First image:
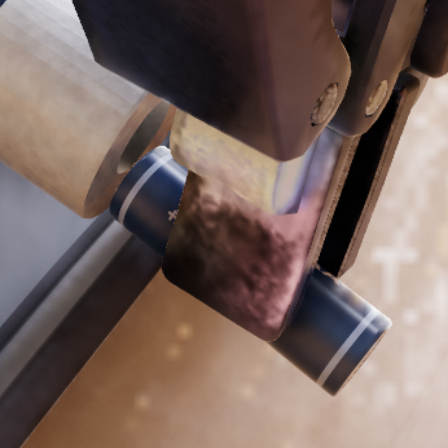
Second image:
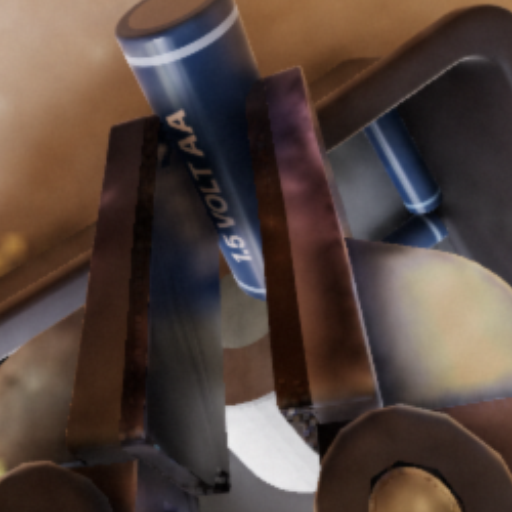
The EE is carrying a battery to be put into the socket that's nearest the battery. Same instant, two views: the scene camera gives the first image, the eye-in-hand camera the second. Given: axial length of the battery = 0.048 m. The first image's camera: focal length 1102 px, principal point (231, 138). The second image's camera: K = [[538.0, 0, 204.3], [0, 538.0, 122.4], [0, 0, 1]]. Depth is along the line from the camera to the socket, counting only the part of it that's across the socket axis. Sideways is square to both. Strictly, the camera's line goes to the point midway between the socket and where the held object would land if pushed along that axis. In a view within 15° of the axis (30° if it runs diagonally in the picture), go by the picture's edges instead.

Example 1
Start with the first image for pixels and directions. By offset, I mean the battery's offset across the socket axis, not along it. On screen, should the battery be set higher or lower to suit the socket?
higher

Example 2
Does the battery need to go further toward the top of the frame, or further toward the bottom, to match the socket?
Further toward the top

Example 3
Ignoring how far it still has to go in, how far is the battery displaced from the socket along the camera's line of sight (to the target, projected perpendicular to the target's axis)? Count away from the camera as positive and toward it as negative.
-5 mm

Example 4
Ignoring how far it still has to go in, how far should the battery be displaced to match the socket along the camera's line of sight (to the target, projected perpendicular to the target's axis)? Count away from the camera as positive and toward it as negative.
+5 mm

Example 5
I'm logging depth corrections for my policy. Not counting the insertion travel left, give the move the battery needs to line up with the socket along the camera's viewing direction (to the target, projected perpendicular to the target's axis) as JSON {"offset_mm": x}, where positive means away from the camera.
{"offset_mm": 5}

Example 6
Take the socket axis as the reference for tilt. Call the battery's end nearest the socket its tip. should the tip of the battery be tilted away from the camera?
no

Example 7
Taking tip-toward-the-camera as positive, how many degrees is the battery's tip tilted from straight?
-8 degrees

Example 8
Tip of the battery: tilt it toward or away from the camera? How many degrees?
Toward, 8°

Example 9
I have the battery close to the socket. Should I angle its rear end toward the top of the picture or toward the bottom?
Top
